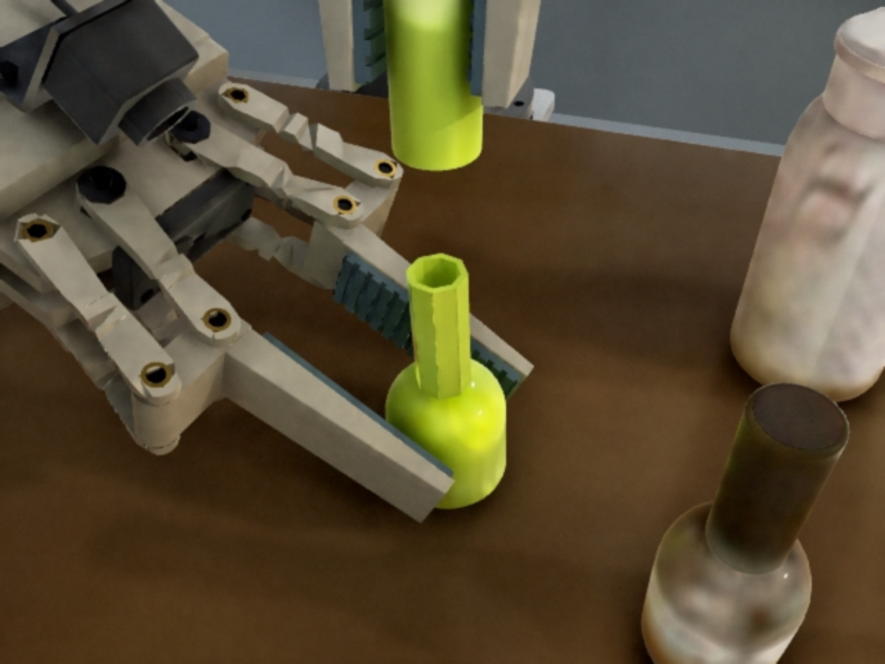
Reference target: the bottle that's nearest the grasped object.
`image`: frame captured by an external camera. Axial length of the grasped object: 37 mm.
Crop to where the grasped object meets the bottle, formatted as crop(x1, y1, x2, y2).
crop(260, 0, 690, 430)
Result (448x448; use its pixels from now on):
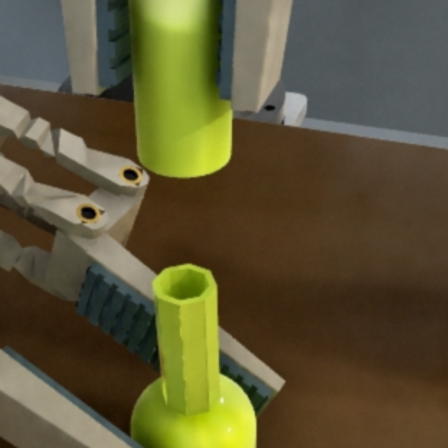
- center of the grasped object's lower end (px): (184, 157)
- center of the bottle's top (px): (184, 283)
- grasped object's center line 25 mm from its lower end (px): (182, 14)
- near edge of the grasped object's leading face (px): (185, 179)
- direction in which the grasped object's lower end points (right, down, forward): [0.01, 0.77, 0.64]
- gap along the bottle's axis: 25.9 mm
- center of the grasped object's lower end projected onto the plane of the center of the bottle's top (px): (189, 271)
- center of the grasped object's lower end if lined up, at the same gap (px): (178, 169)
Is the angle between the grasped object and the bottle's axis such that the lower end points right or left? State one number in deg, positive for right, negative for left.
-1.8
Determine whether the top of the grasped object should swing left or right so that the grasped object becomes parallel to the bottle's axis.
left
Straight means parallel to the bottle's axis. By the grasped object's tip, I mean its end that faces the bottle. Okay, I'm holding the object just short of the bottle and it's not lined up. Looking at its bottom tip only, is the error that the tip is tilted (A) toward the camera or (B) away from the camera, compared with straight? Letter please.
A
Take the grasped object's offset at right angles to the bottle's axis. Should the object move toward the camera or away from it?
toward
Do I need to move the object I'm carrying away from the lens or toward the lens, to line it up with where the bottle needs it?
I need to move it toward the lens.
